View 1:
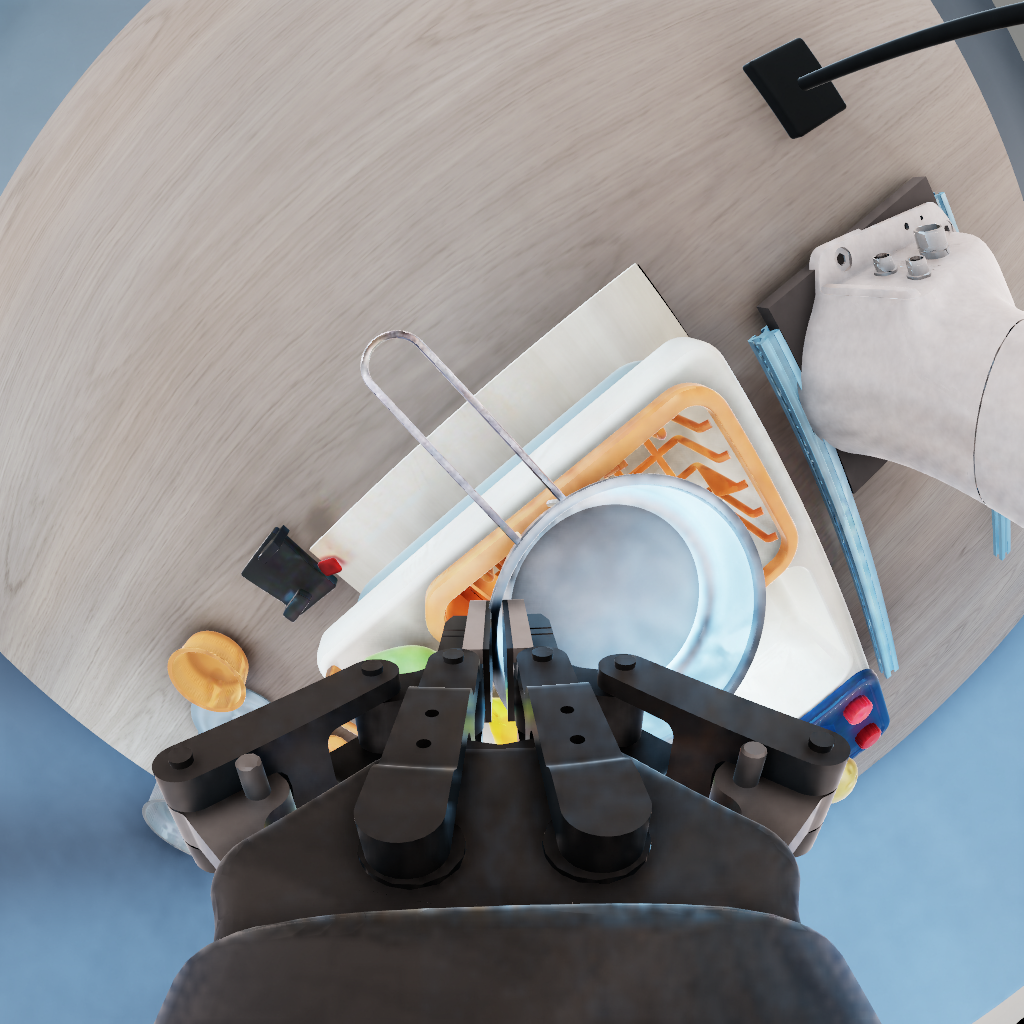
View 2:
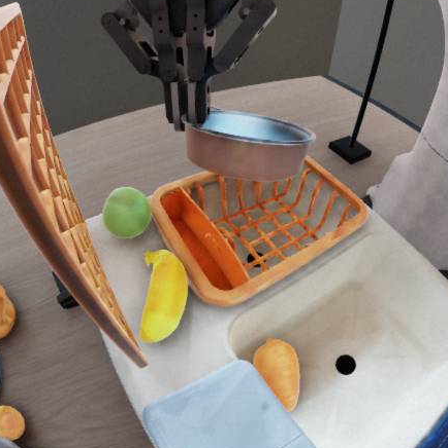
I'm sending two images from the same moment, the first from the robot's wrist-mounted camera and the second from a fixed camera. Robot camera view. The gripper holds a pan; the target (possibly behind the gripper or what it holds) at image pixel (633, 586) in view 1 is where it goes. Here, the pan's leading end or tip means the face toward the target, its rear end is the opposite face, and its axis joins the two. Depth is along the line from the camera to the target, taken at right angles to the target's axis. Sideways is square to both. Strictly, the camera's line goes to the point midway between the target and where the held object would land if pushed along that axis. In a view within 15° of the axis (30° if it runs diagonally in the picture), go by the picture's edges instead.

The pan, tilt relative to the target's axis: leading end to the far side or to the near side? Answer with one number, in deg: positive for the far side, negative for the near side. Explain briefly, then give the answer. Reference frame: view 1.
Leading end at (610, 605)
20 mm back along its center line: (630, 621)
If it were straight, that would be at (626, 638)
The difference has a component of 11.2 px to the near side
At about 2.14 px/mm, that's 11.2 / 2.14 = 5.2 mm
Its rear end leans asin(5.2 / 20) = 15° that way, so its leading end points to the far side
Answer: 15
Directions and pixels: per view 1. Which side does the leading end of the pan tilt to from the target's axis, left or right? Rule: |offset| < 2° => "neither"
left
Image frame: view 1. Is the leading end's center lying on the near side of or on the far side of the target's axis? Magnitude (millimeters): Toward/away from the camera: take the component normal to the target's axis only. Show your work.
View 1: leading end at (610, 605), target at (633, 586)
View 2: leading end at (243, 160), target at (264, 203)
Let g be the gap along the axis, d the offset away from view 1's camera, and s the offset to the right in view 1
s ≈ -11.7 mm
In view 1 it looks 1.4 mm out along the axis: 0.63 g + 0.78 d + 0.03 s = 1.4
In view 2 it looks 29.4 mm out along the axis: 0.72 g - 0.59 d + 0.37 s = 29.4
Solving: g = 29.3 mm, d = -21.4 mm
Answer: near side, 21.4 mm
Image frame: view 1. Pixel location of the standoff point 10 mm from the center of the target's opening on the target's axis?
(640, 599)
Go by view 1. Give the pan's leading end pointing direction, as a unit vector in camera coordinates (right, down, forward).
[-0.16, -0.10, 0.98]
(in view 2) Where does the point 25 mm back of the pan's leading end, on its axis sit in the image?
(248, 128)
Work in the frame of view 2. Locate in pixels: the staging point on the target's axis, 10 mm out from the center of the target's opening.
(266, 194)
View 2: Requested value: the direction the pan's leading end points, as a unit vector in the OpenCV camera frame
[-0.14, 0.90, 0.42]
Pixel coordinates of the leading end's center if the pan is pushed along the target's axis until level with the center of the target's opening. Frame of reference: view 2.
(240, 189)
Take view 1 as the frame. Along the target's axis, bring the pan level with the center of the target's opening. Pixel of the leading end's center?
(590, 565)
